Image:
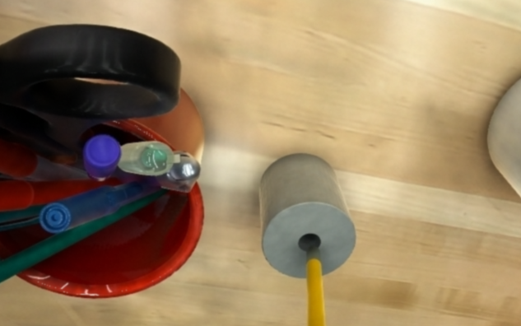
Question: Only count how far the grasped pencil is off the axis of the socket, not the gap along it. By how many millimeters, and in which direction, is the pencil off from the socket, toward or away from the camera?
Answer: 4.0 mm away from the camera

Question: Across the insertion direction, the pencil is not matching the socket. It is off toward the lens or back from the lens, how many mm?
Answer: Back from the lens, 4.0 mm.

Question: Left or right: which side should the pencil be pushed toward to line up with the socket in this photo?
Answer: left

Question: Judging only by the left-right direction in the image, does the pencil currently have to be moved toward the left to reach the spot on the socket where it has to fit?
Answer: Yes

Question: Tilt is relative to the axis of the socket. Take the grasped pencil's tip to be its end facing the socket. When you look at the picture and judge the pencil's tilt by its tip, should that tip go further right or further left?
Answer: The tip should go further left.

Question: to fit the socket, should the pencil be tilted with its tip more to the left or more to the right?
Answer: left

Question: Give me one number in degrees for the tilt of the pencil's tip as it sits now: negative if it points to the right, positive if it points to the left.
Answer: -4°

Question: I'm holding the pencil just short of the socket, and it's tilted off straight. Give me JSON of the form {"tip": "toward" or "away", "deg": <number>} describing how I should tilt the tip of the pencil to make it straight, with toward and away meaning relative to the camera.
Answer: {"tip": "toward", "deg": 12}

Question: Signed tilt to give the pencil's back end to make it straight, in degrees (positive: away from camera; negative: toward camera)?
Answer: +12°
